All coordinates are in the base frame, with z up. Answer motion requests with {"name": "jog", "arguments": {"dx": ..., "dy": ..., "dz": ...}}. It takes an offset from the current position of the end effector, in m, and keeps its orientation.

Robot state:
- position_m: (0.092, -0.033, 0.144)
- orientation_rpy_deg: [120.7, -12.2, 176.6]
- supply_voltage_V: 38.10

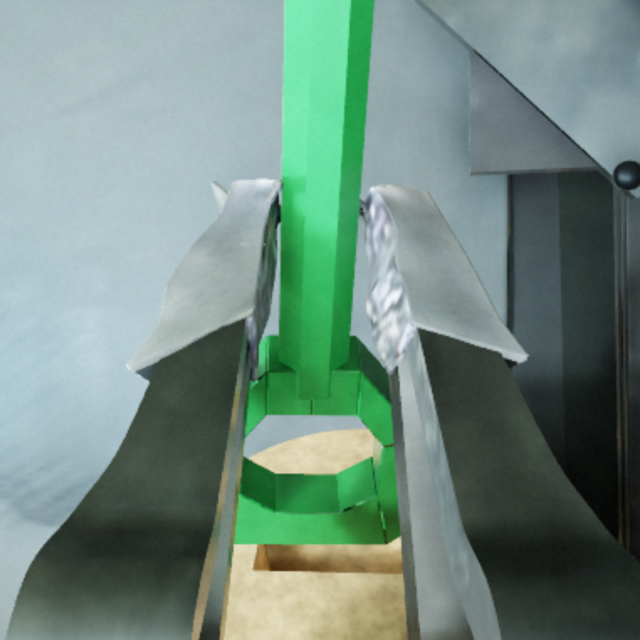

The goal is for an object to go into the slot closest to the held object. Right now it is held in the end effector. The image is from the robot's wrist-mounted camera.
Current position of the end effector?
(0.092, -0.033, 0.144)

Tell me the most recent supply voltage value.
38.10 V

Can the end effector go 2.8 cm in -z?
{"name": "jog", "arguments": {"dx": 0.000, "dy": 0.000, "dz": -0.028}}
